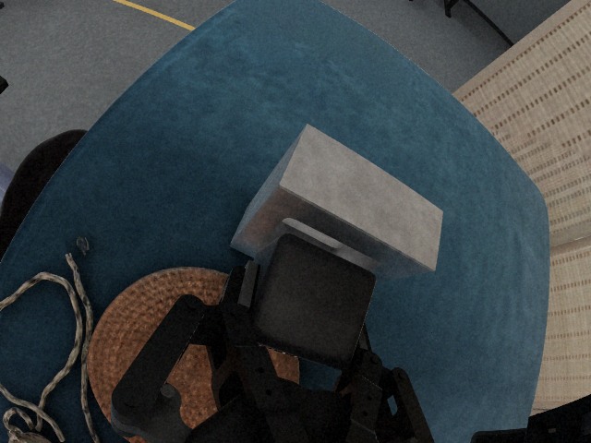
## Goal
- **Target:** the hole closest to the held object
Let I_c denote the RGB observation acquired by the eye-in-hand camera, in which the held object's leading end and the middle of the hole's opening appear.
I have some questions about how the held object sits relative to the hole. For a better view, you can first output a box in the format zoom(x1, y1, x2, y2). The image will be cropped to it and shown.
zoom(170, 140, 390, 360)
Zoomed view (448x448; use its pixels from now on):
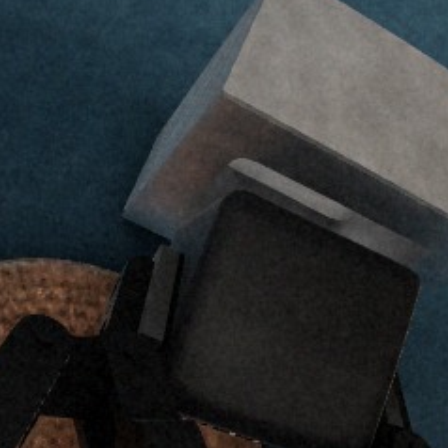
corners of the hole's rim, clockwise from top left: (170, 213), (242, 152), (438, 254), (319, 283)
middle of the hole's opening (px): (289, 232)
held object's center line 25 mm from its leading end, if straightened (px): (259, 321)
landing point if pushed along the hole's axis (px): (290, 233)
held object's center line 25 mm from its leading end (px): (260, 323)
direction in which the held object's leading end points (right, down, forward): [0.32, -0.88, 0.36]
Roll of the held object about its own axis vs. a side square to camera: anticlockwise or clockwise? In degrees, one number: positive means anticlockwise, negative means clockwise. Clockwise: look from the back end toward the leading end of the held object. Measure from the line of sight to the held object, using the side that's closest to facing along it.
-19.9
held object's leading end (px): (287, 242)
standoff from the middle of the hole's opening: 3 mm
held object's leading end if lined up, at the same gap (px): (285, 241)
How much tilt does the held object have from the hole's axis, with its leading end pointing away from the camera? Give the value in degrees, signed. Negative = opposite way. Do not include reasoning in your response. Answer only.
-3.4
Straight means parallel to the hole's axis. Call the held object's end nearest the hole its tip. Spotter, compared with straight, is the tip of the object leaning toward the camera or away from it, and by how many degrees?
Toward the camera, 3.4°
